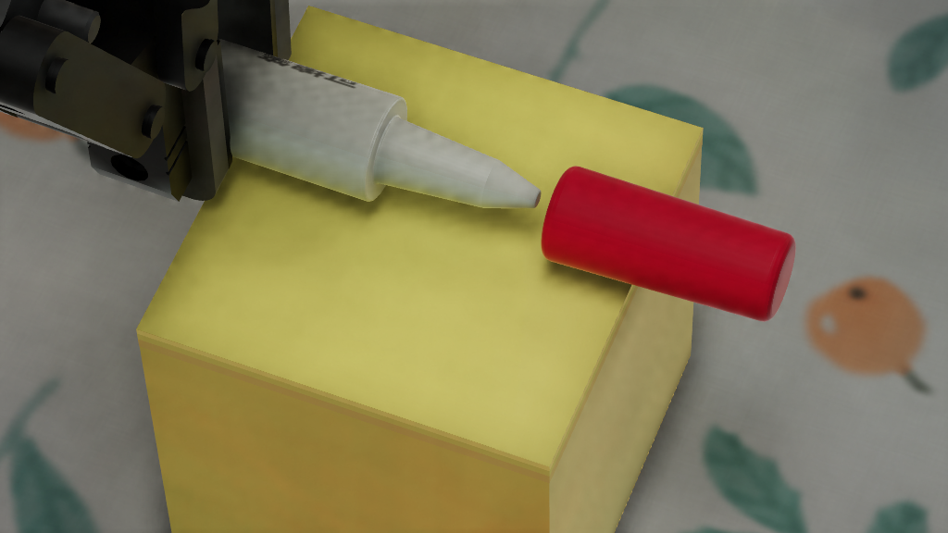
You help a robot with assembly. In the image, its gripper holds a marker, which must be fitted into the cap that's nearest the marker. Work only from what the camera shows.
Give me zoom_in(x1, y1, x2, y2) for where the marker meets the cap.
zoom_in(370, 70, 620, 320)
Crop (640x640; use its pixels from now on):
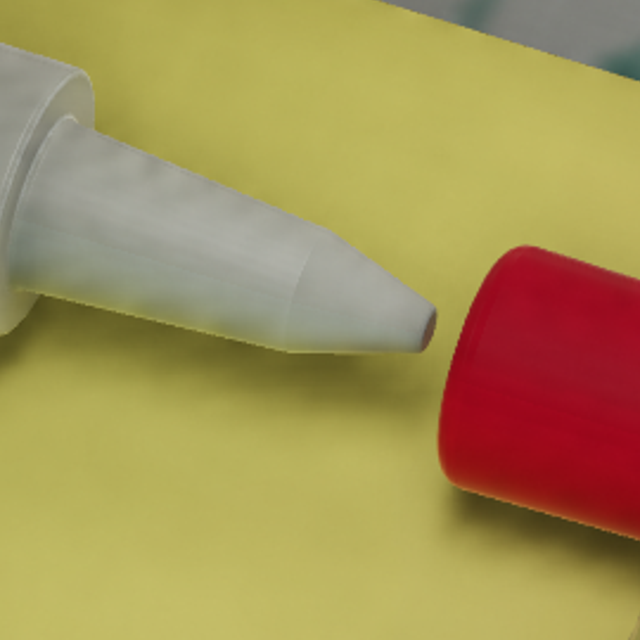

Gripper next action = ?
It's lined up and straight, so slide it straight in.
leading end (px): (430, 330)
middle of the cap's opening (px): (475, 360)
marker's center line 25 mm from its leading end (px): (57, 208)
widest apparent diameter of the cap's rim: 214 px
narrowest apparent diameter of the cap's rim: 45 px
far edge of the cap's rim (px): (497, 367)
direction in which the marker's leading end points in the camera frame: [0.92, 0.31, -0.23]
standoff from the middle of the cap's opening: 3.0 mm
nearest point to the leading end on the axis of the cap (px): (430, 346)
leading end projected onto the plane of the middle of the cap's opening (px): (475, 344)
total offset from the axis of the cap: 1.7 mm
